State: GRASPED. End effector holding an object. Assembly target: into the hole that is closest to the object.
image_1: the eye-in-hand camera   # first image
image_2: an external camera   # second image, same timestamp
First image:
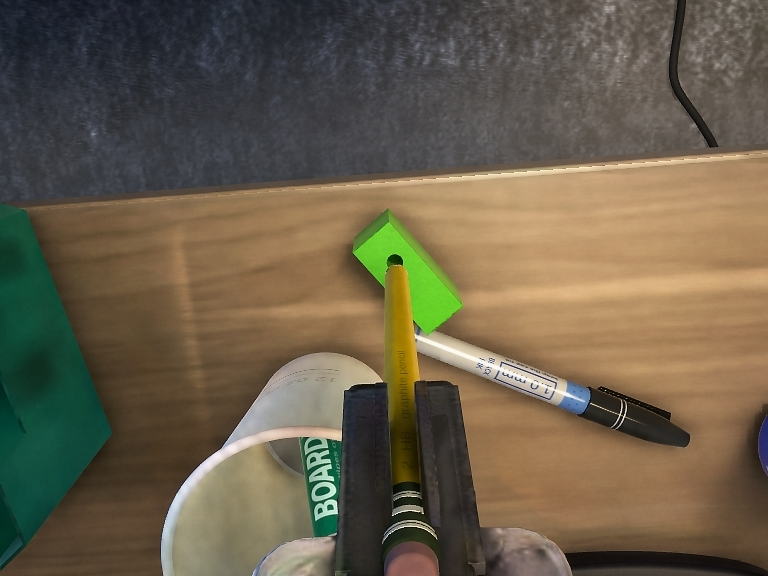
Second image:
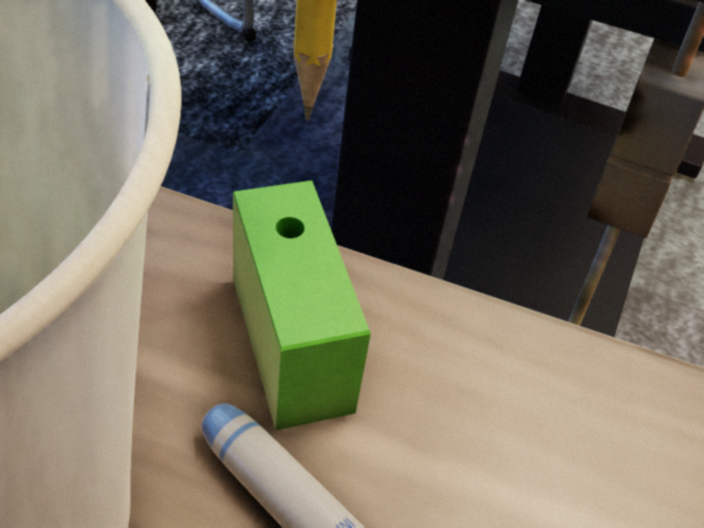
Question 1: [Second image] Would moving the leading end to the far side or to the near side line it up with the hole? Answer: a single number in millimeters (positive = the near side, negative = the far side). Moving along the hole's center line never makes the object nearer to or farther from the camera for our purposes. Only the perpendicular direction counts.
5

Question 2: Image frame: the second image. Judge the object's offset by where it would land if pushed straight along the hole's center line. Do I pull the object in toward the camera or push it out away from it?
Pull it in toward the camera, 5 mm.

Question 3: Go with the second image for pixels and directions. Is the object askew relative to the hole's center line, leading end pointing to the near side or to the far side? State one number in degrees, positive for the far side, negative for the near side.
-1

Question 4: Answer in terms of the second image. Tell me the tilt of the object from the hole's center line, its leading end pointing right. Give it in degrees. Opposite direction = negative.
0

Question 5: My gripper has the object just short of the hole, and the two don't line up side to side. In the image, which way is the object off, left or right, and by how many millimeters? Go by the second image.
Right, 2 mm

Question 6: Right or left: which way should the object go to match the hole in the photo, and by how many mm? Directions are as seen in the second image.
Left, 2 mm

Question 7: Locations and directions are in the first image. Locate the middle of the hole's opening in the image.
(394, 262)

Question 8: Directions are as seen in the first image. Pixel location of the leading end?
(395, 264)

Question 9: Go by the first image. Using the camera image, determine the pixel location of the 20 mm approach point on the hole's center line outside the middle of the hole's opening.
(395, 275)

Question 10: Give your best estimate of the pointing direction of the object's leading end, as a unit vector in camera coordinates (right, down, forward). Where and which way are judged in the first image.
[0.00, -0.24, 0.97]

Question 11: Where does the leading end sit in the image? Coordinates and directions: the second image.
(307, 119)

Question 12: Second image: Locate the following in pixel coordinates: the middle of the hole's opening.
(290, 227)

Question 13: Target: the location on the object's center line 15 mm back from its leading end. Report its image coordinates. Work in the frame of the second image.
(312, 56)

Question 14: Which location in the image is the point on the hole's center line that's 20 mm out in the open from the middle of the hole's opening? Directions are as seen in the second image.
(294, 159)

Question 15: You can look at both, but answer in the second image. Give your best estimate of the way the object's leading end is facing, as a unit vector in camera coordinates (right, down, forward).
[-0.10, 0.66, 0.74]

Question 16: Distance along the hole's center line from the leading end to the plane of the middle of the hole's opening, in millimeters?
26 mm

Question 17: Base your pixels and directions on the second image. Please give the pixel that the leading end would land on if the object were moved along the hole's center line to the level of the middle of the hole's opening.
(300, 211)

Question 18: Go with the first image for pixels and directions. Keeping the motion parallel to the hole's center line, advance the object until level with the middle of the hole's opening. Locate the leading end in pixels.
(394, 248)
